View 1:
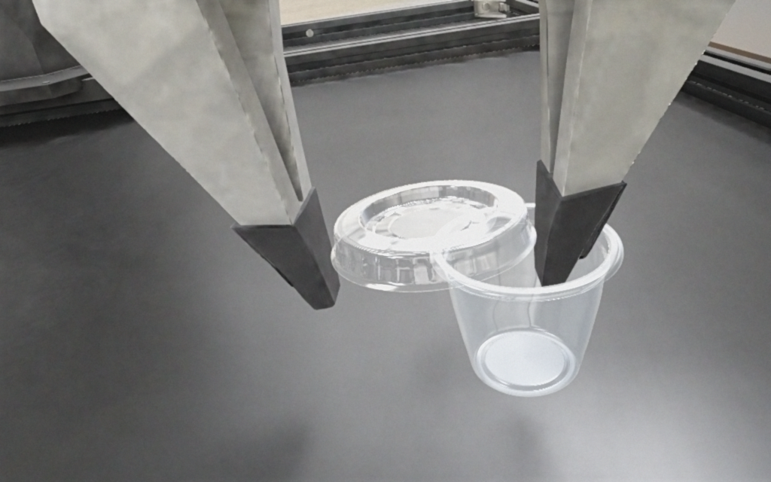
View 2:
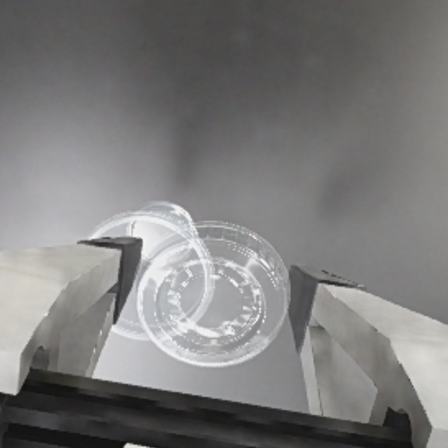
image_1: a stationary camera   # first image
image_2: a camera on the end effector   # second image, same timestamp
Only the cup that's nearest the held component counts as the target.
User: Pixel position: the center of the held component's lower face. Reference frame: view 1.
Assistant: (431, 241)
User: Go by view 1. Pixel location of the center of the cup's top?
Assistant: (522, 242)
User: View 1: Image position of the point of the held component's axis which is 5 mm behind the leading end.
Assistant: (429, 221)
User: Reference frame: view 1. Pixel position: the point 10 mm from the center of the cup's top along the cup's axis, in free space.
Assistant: (522, 203)
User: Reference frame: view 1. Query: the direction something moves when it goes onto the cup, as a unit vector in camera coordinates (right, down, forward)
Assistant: [0.12, 0.87, 0.47]
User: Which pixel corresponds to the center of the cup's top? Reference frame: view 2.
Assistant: (143, 279)
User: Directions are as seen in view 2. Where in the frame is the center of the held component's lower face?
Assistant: (211, 292)
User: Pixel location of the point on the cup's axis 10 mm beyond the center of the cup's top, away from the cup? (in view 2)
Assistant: (137, 295)
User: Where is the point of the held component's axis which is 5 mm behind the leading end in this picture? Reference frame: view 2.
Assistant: (210, 302)
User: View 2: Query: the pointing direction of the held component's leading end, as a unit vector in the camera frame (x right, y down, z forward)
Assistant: [0.06, -0.34, 0.94]
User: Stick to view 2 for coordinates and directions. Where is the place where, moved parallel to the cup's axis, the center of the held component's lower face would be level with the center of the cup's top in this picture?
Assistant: (211, 288)
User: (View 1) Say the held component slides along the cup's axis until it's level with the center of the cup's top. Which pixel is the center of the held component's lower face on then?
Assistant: (432, 251)
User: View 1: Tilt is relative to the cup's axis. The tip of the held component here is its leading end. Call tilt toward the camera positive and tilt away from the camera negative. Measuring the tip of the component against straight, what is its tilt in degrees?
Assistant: +4°
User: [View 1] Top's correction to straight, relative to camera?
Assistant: 4° toward the camera.
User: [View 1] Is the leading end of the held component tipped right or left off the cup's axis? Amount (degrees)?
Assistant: Right, 2°
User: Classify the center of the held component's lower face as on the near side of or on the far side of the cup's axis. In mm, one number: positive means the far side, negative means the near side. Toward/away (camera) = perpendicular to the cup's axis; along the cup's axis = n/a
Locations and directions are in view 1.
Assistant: -2.4
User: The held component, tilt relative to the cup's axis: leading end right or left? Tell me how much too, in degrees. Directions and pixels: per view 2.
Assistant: Left, 2°
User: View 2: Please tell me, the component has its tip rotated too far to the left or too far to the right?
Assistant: Too far to the left.
